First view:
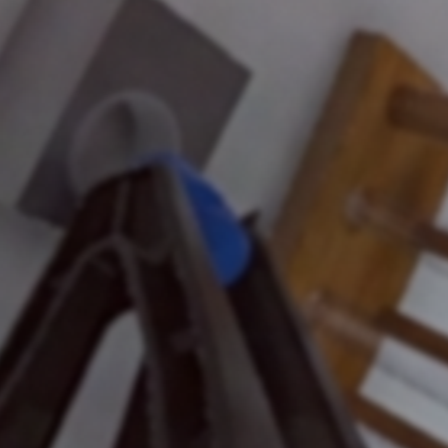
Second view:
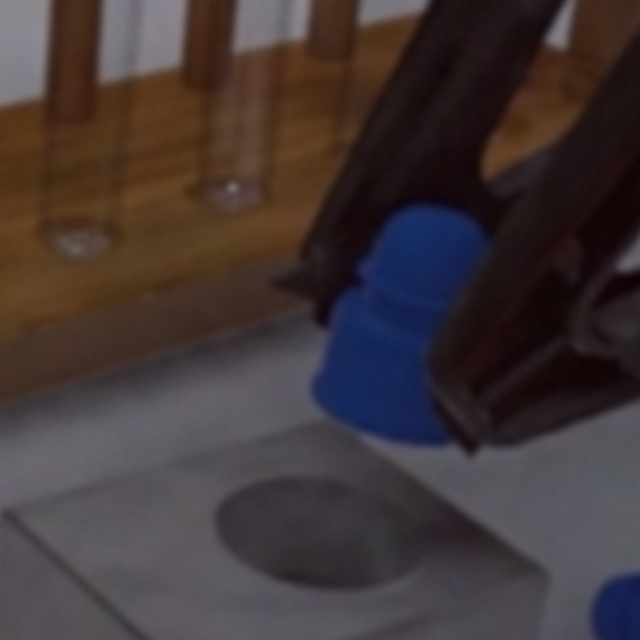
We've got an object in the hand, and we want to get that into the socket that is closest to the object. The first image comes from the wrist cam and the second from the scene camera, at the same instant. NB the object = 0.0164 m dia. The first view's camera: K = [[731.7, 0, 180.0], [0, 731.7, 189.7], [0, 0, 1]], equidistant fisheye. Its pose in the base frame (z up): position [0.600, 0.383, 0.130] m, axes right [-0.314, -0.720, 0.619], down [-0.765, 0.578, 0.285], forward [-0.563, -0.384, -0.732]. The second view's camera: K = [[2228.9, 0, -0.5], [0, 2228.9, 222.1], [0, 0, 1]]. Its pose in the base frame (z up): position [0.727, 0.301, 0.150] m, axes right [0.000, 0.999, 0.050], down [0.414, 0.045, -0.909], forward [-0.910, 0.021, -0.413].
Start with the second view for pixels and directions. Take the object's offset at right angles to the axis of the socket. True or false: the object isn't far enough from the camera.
False

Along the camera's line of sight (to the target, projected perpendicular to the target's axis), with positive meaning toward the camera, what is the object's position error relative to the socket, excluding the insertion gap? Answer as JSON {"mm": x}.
{"mm": -1.3}

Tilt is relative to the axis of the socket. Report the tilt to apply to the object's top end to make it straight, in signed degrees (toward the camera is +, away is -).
+5°

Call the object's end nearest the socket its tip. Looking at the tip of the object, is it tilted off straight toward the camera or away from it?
Toward

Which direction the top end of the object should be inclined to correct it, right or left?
It should be inclined to the left.
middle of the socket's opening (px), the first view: (126, 158)
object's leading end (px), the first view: (151, 202)
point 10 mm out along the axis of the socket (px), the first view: (161, 173)
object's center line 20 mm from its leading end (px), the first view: (227, 263)
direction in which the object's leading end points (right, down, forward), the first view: [-0.54, -0.40, 0.74]
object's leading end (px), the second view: (392, 408)
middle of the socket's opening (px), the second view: (319, 531)
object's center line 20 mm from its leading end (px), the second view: (443, 220)
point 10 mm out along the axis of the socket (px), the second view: (330, 444)
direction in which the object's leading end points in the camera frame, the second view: [-0.18, 0.92, 0.35]
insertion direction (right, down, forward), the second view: [-0.05, 0.91, 0.41]
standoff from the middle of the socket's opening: 14.3 mm
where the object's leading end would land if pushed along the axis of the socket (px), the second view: (374, 532)
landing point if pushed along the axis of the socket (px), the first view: (102, 177)
